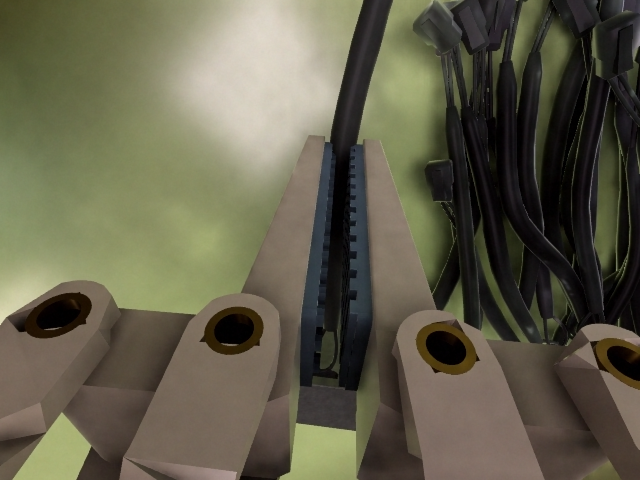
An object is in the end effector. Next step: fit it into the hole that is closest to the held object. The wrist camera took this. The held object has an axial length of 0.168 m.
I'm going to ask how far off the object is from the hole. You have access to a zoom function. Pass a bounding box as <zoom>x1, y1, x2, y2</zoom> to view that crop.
<zoom>270, 300, 370, 400</zoom>
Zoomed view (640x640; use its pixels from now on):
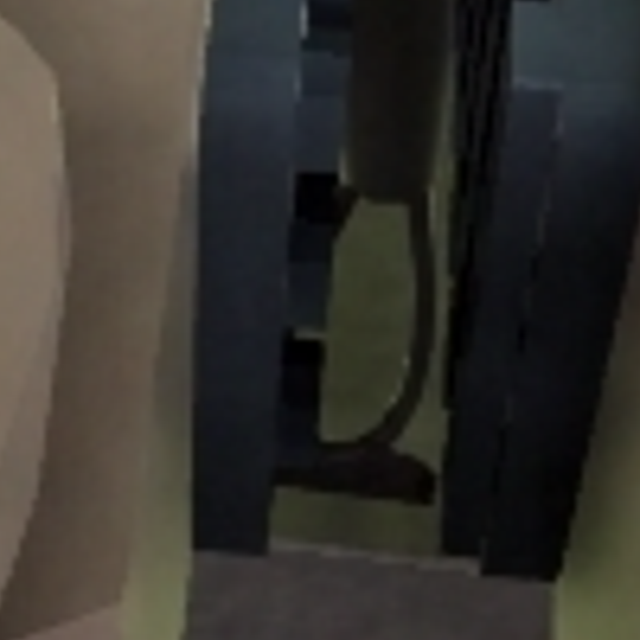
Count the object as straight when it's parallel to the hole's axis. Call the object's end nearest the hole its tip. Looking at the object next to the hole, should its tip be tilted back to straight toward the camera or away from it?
Its tip should be tilted back toward the camera.
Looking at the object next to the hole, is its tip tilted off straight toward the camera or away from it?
Its tip is tilted off away from the camera.
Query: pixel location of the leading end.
[329, 460]
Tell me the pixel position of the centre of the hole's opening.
[342, 467]
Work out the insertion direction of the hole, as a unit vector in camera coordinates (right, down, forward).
[-0.11, 0.87, 0.48]
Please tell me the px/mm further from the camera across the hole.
13.6
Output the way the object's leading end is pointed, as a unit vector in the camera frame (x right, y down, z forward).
[-0.10, 0.84, 0.53]
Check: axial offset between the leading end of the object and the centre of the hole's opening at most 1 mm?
yes
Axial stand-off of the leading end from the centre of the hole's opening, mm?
0.5 mm
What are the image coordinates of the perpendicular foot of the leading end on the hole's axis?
[343, 462]
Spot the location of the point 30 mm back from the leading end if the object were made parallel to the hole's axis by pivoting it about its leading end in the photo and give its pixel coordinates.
[394, 68]
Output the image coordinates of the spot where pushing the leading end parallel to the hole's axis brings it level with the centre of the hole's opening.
[328, 466]
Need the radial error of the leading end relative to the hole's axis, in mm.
0.8 mm
